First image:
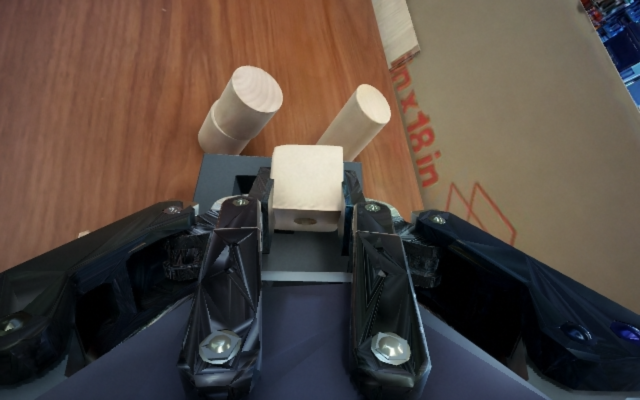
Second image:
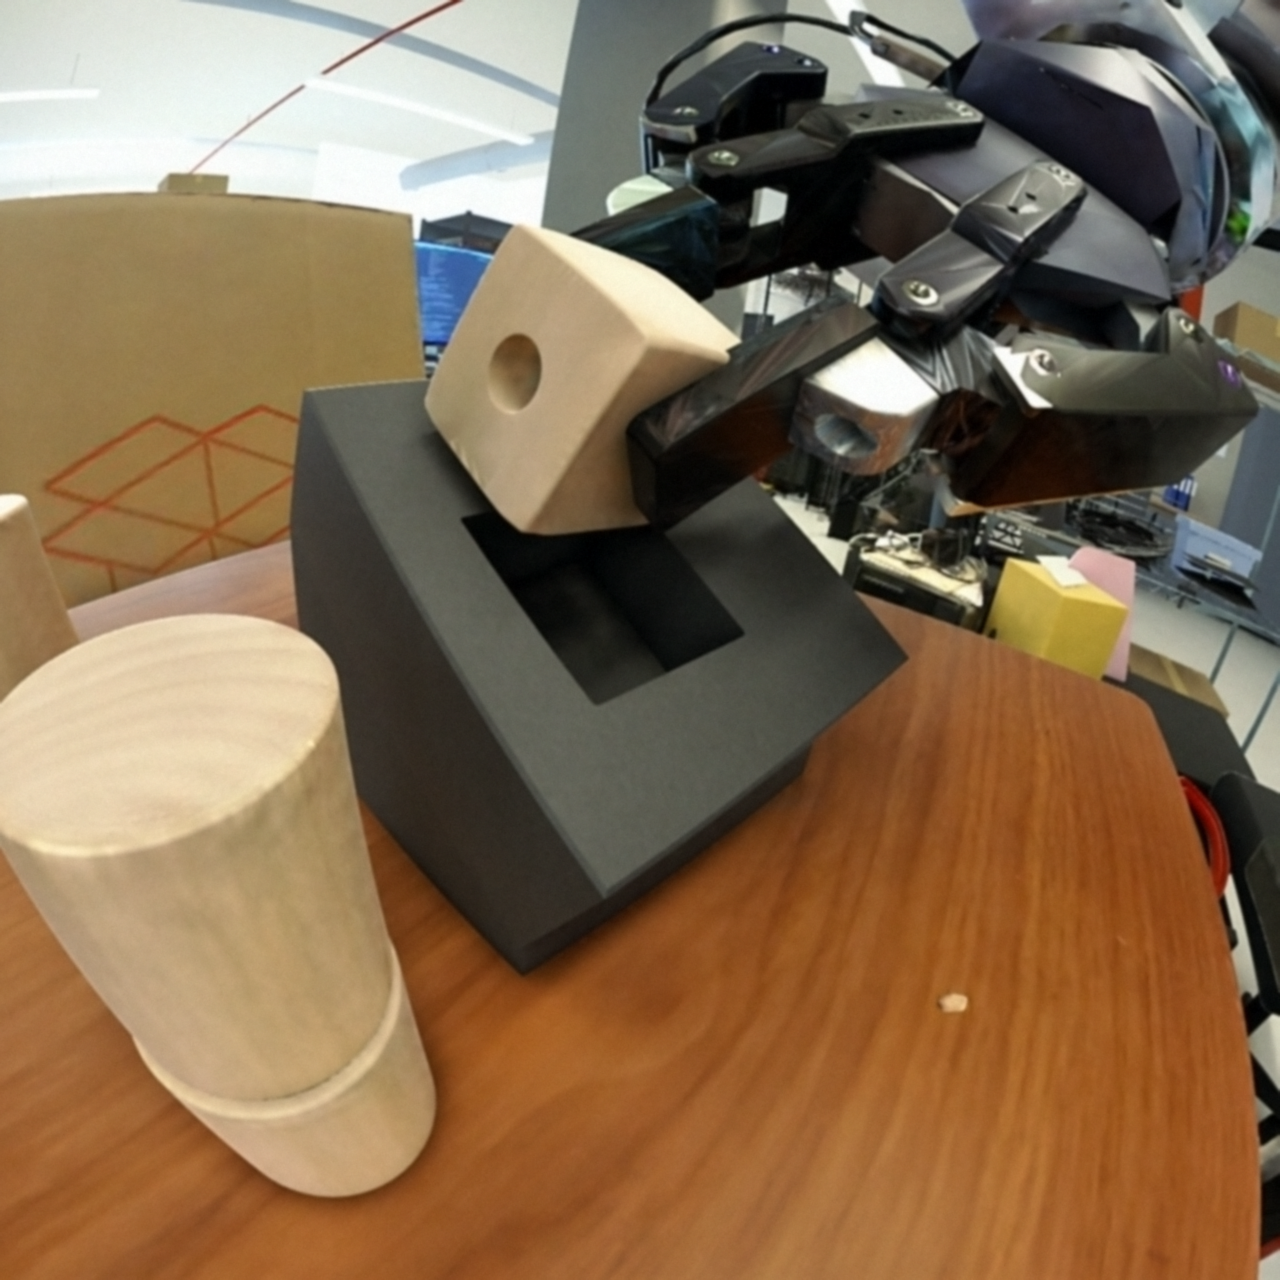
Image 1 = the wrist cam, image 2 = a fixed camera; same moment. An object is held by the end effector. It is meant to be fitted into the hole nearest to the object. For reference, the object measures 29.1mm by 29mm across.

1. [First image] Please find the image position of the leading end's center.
(305, 202)

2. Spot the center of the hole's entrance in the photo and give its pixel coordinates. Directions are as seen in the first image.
(263, 202)

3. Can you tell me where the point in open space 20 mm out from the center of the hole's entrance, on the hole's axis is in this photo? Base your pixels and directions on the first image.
(259, 180)

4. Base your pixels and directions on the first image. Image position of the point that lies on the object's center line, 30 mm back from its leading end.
(307, 175)

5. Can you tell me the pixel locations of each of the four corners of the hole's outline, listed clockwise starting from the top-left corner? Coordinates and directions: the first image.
(235, 173), (297, 177), (294, 234), (225, 231)

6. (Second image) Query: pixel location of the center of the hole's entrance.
(610, 578)

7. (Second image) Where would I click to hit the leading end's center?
(541, 465)

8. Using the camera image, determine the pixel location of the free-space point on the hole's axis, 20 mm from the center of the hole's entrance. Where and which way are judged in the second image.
(680, 469)

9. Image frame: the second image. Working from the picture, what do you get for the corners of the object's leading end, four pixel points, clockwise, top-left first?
(418, 405), (560, 412), (658, 526), (514, 544)

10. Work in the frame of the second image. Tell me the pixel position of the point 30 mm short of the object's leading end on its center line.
(648, 294)

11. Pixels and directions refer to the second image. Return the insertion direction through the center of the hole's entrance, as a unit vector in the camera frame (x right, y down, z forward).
[-0.44, 0.58, 0.69]

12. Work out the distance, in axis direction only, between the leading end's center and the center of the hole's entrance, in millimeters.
2.7 mm

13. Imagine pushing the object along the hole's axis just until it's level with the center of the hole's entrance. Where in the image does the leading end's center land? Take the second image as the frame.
(535, 479)

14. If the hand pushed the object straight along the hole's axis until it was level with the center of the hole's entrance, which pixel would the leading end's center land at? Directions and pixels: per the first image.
(305, 204)

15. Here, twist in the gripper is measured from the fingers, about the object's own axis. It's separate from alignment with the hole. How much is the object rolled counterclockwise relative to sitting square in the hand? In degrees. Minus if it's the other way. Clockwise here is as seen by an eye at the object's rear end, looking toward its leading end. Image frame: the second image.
-1

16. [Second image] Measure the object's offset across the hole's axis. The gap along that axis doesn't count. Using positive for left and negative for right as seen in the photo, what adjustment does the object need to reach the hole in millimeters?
-16.3 mm

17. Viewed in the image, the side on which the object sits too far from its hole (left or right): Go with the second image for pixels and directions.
Left

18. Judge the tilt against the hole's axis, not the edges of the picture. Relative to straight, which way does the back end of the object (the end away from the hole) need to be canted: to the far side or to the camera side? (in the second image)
Camera side

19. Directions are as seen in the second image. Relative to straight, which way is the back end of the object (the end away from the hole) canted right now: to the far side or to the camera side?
Far side

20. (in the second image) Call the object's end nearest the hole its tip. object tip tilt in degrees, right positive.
-4

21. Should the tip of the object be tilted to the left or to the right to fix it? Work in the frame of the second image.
The tip should be tilted to the right.

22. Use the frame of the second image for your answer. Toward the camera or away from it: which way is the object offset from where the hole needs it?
Away

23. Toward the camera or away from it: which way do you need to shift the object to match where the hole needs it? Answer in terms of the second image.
Toward
